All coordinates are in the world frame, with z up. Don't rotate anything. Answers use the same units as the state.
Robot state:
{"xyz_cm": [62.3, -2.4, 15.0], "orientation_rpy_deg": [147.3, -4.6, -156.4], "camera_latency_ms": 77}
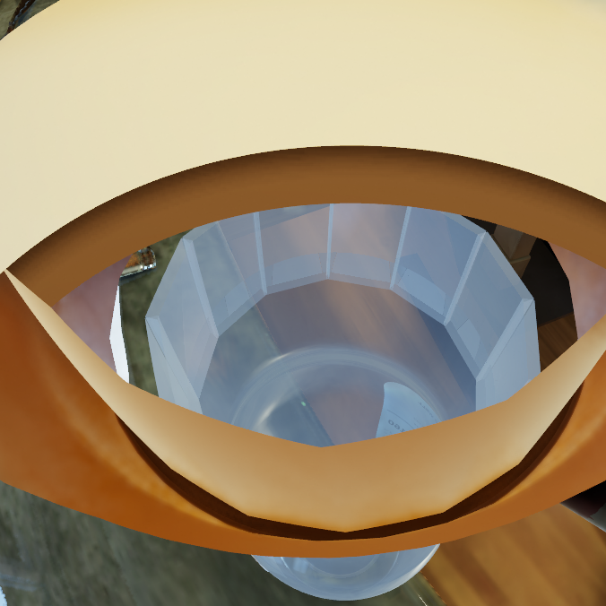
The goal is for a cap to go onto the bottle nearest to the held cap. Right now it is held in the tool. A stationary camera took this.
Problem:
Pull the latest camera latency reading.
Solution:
77 ms
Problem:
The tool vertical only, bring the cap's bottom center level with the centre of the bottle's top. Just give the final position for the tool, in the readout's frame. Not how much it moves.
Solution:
[62.3, -2.4, 14.4]
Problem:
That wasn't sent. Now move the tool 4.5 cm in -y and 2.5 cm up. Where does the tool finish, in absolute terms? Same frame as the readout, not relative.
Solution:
[62.3, -6.9, 17.5]
